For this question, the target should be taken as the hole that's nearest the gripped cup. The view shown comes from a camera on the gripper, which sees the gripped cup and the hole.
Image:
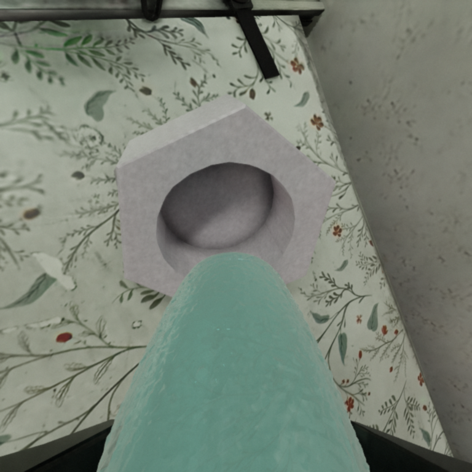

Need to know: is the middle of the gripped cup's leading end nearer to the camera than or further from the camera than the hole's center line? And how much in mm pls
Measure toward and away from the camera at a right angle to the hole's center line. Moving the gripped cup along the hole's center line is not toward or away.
Further, 31.9 mm
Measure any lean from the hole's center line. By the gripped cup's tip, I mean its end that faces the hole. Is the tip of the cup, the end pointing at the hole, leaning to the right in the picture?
Yes
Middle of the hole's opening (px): (228, 231)
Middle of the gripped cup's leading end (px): (232, 290)
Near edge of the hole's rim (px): (209, 165)
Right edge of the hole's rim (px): (294, 211)
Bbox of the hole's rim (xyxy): [156, 162, 294, 285]
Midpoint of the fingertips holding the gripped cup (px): (232, 443)
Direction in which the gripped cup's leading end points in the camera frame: [-0.01, -0.52, 0.85]
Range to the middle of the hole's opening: 14.3 cm
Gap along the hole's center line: 7.6 mm
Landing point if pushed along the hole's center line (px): (230, 281)
